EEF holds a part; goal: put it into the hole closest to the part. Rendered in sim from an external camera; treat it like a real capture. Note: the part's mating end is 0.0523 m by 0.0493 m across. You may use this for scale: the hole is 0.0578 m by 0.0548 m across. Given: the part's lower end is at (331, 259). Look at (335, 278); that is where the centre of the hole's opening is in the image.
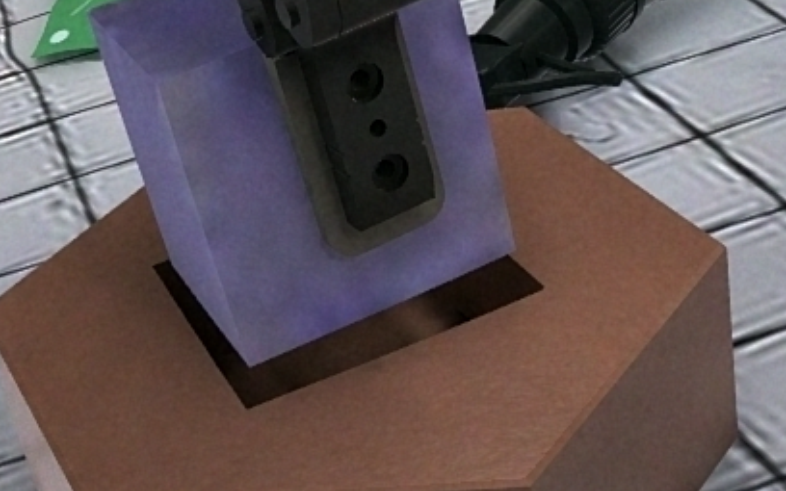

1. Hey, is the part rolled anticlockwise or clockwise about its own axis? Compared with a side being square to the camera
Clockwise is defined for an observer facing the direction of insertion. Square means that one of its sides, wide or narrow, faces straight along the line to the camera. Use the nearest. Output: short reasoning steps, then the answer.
Across its leading end, its midline runs from (204, 314) to (454, 206)
Square to the camera, that would run from (197, 297) to (466, 220)
So it's rolled about 16° anticlockwise
=> Anticlockwise
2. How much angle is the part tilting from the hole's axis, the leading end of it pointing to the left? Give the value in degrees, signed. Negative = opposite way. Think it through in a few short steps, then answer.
Leading end at (331, 259)
10 mm back along its center line: (317, 211)
If it were straight, that would be at (322, 212)
The difference has a component of 4.3 px to the left
At about 5.56 px/mm, that's 4.3 / 5.56 = 0.8 mm
Its tail end leans asin(0.8 / 10) = 5° that way, so its leading end points to the right
=> -5
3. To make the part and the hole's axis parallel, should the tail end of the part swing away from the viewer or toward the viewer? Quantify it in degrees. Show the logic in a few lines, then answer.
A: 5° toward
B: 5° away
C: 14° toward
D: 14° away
If it were straight, the part would be seen about 58° from end-on
It's seen about 63° from end-on
Its tail end leans 63 - 58 = 5° away from the viewer, so its leading end points toward the viewer
=> A
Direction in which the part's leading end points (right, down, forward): [0.26, 0.87, 0.41]
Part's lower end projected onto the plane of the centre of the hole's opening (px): (335, 277)
